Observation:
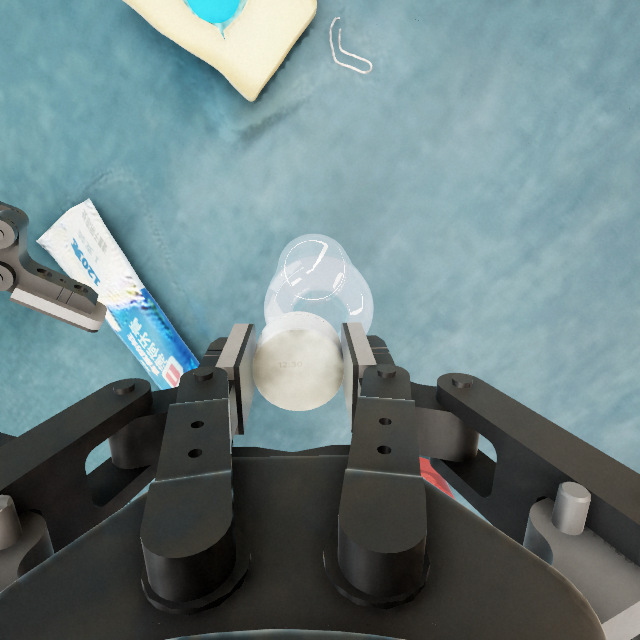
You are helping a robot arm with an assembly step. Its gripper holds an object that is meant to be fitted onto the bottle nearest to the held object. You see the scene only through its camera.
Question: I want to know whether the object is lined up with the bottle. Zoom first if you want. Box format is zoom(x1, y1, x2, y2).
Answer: zoom(250, 270, 430, 450)
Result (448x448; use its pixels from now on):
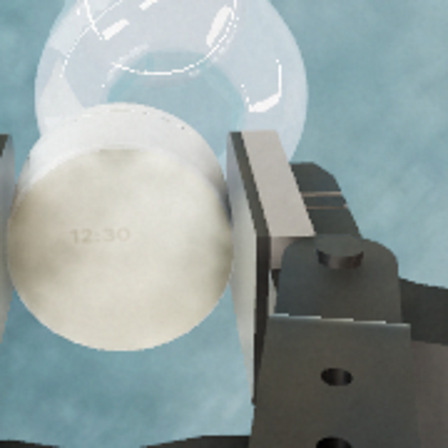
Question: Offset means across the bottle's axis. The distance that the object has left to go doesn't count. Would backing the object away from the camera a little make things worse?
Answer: Yes
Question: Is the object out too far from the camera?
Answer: Yes
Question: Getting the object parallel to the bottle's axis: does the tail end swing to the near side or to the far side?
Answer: Near side
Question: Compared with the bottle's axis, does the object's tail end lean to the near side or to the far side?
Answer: Far side
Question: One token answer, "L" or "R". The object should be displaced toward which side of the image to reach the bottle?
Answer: R
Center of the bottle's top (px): (175, 136)
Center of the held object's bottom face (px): (122, 201)
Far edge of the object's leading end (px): (124, 294)
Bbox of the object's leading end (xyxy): [16, 102, 227, 293]
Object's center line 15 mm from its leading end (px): (120, 247)
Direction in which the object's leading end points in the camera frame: [-0.03, -0.35, 0.94]
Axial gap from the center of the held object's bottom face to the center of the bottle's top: 31.7 mm
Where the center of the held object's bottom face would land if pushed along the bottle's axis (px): (126, 142)
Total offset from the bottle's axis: 8.8 mm
